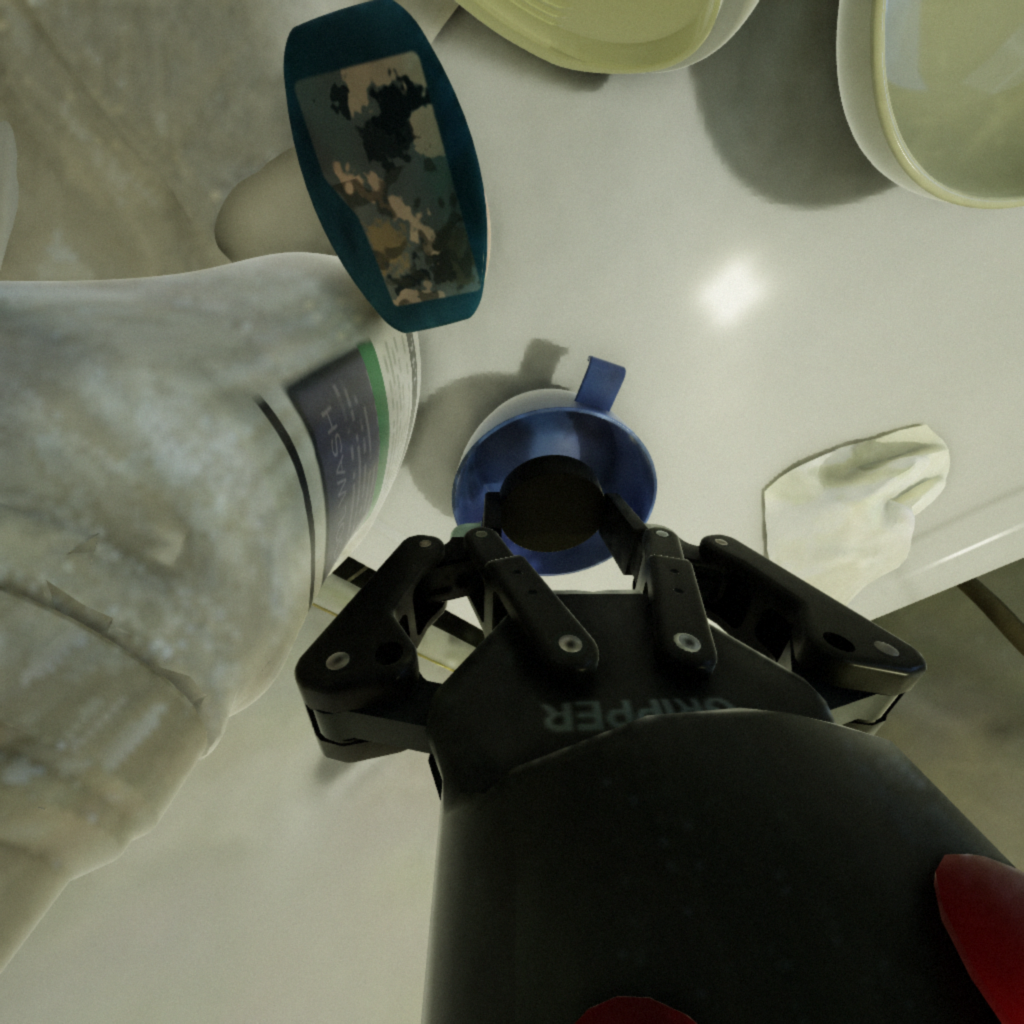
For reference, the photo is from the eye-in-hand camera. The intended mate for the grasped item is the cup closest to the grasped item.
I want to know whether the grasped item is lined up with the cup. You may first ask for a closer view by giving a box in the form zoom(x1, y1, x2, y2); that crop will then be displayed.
zoom(350, 240, 800, 690)
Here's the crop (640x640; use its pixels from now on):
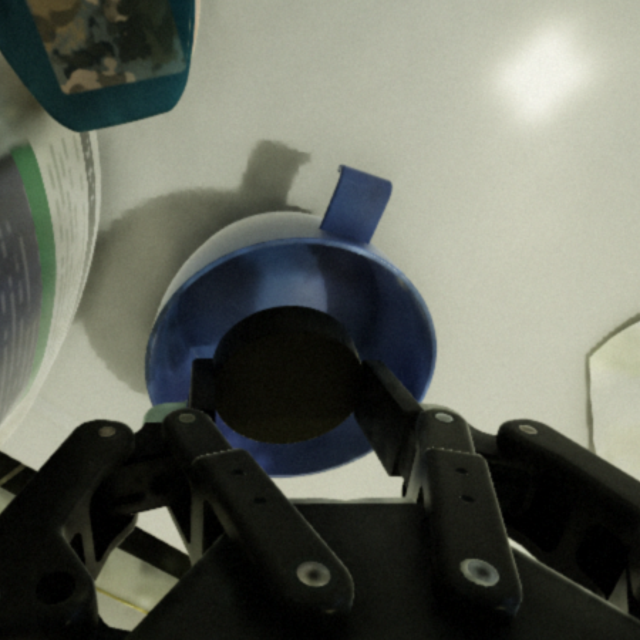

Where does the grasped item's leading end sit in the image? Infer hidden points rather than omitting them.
[283, 365]

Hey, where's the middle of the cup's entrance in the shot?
[289, 378]

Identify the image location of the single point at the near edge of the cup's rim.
[266, 245]

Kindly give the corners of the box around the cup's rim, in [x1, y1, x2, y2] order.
[149, 244, 431, 475]

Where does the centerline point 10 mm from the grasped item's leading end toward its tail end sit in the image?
[286, 385]

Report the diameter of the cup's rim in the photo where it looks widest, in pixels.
284

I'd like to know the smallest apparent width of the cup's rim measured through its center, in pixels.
228

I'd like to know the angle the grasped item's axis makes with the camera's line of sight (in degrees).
40

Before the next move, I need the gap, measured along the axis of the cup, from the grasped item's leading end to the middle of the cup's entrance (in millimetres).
7.2

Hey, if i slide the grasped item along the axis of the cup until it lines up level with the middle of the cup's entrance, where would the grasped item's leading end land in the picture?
[281, 354]

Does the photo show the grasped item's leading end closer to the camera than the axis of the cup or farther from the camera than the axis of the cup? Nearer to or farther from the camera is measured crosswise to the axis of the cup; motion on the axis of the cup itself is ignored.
closer

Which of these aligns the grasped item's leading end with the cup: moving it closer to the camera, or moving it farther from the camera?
farther

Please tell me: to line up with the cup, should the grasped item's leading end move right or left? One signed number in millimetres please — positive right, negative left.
+1.2

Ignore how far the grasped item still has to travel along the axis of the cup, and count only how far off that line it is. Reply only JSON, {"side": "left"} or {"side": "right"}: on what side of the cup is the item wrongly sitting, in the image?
{"side": "left"}

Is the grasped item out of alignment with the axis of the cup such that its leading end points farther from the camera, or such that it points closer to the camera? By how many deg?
6 deg closer

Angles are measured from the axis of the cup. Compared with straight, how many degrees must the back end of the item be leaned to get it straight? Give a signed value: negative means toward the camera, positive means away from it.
-6°
